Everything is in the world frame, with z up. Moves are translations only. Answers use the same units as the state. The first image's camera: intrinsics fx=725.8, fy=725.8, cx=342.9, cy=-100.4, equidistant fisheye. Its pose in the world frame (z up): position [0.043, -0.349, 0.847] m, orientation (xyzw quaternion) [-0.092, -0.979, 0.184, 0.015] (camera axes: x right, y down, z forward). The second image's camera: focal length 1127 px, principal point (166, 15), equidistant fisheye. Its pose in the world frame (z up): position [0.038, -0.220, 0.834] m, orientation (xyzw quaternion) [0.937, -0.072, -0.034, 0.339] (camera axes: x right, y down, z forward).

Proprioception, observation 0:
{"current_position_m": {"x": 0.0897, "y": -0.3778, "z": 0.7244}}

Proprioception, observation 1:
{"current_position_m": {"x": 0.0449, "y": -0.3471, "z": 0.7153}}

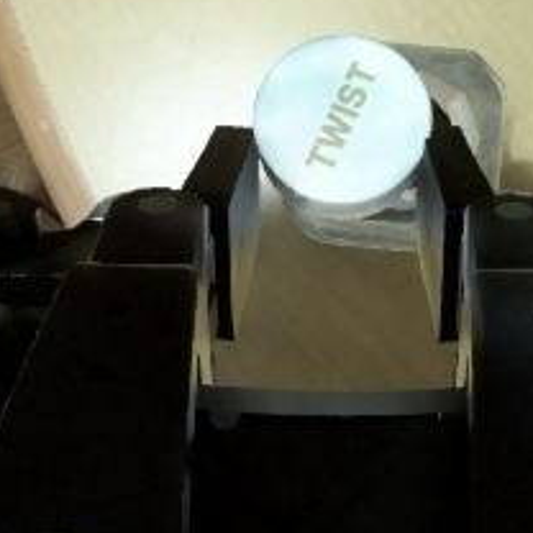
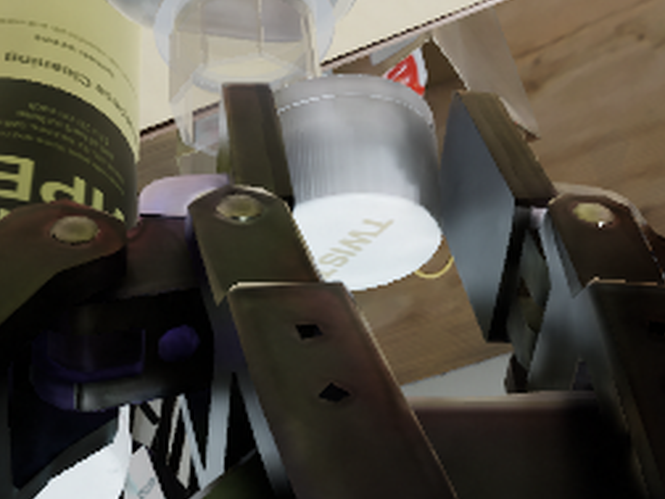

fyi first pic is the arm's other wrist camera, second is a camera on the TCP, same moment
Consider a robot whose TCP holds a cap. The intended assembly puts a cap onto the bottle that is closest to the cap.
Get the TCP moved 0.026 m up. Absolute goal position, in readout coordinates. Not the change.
{"x": 0.0449, "y": -0.3471, "z": 0.7413}
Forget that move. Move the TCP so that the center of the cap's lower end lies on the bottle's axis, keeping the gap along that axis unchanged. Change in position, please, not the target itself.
{"x": -0.0141, "y": 0.0017, "z": 0.0000}
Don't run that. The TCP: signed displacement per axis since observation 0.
{"x": -0.0448, "y": 0.0307, "z": -0.0091}
